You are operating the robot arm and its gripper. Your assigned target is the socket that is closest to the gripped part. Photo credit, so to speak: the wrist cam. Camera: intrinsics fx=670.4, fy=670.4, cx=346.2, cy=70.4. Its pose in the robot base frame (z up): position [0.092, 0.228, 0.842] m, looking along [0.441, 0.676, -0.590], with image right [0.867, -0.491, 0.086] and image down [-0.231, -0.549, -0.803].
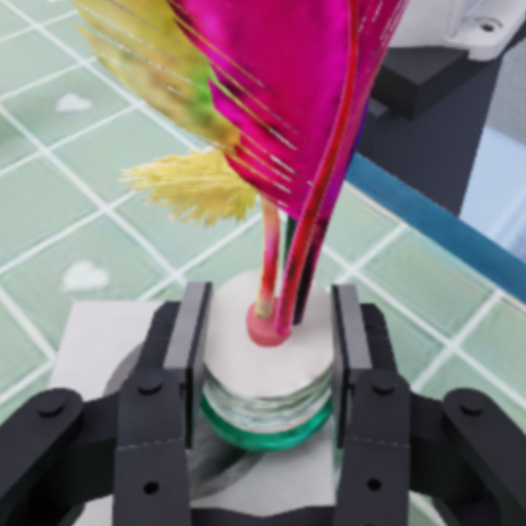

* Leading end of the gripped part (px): (269,376)
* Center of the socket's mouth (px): (192,402)
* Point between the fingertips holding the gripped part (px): (270,325)
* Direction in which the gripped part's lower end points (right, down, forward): [-0.07, 0.80, 0.60]
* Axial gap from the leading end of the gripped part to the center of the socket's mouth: 0.8 cm
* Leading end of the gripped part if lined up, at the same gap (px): (190,388)
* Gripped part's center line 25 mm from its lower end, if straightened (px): (271,325)
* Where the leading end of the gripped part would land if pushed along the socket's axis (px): (269,390)
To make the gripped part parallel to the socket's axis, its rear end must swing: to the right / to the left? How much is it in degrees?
1° right
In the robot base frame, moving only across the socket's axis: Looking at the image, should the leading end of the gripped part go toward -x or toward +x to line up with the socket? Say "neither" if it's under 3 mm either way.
-x
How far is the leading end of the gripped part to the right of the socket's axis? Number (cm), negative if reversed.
2.2
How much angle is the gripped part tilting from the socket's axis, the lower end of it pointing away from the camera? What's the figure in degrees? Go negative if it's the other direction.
1
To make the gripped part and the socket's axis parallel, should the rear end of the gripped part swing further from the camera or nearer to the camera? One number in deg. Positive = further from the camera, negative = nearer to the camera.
1
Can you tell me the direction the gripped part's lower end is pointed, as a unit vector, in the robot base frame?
[0.02, 0.00, -1.00]
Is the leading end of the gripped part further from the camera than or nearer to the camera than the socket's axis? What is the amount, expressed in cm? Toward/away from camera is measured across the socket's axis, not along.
0.1 cm further
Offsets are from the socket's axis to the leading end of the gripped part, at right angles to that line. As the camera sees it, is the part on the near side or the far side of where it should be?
the far side
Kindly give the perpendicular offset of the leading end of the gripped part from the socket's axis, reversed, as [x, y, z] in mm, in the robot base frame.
[-21.0, 6.7, 0.0]
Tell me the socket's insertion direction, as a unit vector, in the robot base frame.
[0.00, 0.00, -1.00]
